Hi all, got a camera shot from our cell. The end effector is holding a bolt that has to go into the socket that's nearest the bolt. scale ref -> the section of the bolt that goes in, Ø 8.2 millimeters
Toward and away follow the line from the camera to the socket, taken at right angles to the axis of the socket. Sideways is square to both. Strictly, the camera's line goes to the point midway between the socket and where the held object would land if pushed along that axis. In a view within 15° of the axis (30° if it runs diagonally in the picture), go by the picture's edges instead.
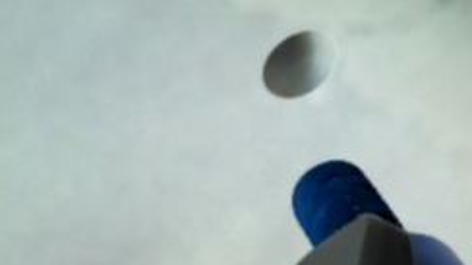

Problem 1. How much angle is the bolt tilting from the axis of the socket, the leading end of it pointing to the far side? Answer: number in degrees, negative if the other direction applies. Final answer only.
+20
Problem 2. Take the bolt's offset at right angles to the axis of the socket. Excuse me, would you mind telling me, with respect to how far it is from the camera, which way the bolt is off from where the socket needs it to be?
Too near the camera
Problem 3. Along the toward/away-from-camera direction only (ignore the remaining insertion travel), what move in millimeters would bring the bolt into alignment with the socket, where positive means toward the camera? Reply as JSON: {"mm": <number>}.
{"mm": -2.9}
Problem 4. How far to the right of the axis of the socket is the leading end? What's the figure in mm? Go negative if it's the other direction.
-5.1
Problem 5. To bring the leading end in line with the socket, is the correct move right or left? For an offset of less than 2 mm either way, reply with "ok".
right
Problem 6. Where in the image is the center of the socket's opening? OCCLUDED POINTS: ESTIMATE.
(301, 65)
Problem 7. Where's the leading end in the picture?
(328, 194)
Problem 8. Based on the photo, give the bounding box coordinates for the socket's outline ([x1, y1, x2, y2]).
[264, 32, 337, 98]
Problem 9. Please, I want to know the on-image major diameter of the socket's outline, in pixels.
80
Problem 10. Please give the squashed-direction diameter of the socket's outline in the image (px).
57
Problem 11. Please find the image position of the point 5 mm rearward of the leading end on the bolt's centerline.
(343, 216)
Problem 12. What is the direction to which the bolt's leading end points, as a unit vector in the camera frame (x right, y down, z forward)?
[-0.27, -0.44, 0.86]
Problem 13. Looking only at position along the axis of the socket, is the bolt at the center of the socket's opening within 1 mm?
no
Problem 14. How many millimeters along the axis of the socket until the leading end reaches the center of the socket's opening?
20.4 mm
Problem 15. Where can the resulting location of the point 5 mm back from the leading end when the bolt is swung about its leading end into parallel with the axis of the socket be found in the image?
(349, 227)
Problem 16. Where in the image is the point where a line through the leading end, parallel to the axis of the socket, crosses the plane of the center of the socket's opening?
(252, 75)
